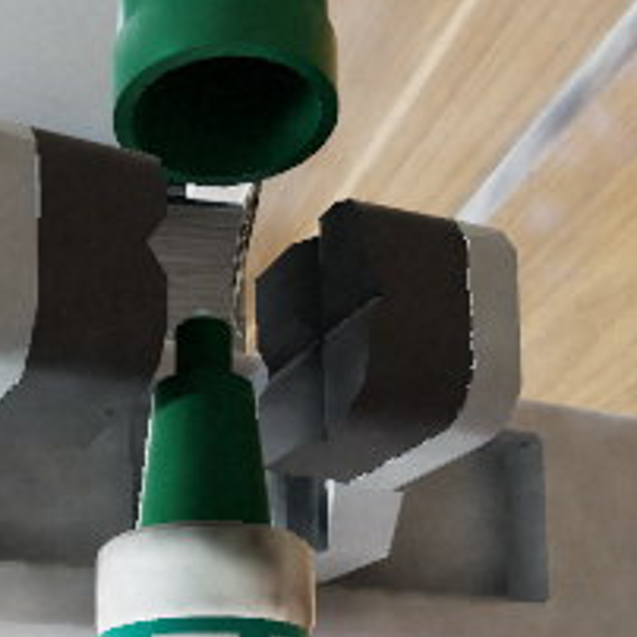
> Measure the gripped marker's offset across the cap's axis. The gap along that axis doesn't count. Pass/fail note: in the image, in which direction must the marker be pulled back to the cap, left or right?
Right
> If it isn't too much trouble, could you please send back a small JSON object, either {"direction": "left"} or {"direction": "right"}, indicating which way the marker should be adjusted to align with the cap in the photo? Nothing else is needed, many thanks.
{"direction": "right"}
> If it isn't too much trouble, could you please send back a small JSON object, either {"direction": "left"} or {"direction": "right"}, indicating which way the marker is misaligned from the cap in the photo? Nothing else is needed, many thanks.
{"direction": "left"}
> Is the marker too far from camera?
Yes
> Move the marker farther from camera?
No
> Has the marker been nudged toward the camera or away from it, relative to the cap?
Away from it
